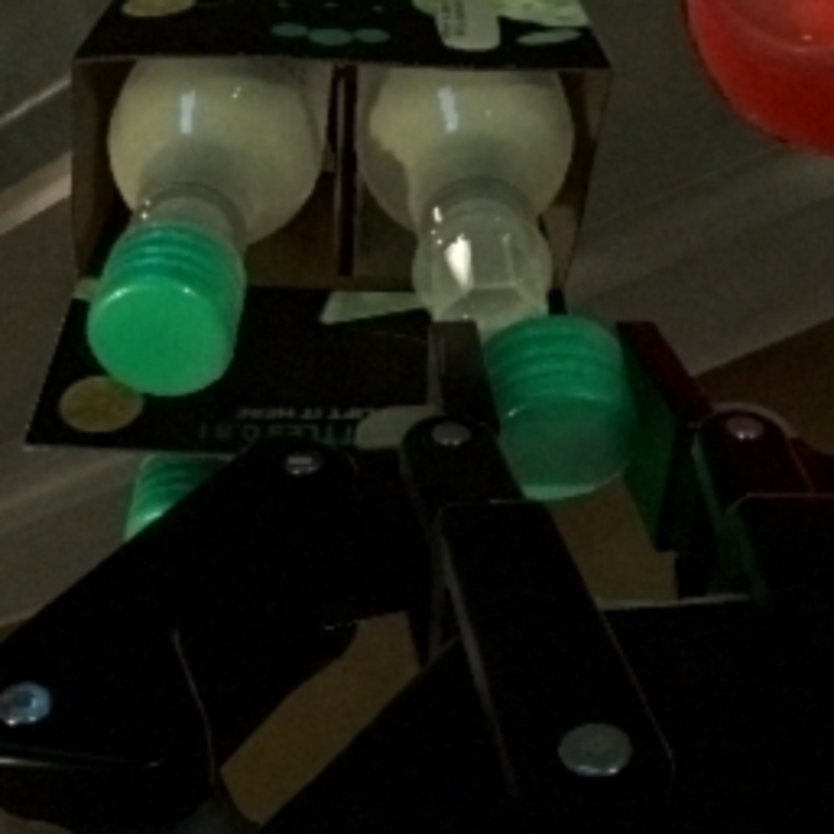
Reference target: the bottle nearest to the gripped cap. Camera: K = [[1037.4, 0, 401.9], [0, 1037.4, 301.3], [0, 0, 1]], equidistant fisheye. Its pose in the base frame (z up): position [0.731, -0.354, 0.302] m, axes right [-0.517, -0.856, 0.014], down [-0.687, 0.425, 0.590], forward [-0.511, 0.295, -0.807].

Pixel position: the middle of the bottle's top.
(490, 328)
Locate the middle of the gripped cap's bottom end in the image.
(545, 369)
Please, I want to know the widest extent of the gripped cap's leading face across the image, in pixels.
157
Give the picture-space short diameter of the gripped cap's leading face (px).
108
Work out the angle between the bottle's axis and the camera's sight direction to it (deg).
38.0
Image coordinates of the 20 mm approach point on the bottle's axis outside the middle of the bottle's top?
(501, 408)
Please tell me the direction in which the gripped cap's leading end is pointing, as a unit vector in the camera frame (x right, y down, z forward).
[-0.02, -0.67, 0.74]
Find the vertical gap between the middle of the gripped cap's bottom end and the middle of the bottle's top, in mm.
8.5
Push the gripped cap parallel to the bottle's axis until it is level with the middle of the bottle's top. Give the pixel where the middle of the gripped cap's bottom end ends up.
(539, 337)
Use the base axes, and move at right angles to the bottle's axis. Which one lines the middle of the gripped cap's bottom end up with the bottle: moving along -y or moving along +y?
+y
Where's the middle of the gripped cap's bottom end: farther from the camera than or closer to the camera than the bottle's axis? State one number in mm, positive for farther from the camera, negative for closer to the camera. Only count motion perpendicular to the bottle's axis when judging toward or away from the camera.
3.7
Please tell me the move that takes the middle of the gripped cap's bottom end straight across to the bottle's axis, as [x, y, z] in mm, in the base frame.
[6.2, 6.1, 0.0]
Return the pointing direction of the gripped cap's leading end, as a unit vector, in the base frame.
[0.09, -0.05, -0.99]
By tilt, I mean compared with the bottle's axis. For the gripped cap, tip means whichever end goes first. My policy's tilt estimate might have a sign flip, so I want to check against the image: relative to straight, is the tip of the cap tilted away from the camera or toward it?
The tip is tilted toward the camera.
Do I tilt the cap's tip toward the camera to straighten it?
No.
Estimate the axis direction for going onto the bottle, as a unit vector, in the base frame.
[0.00, 0.00, -1.00]
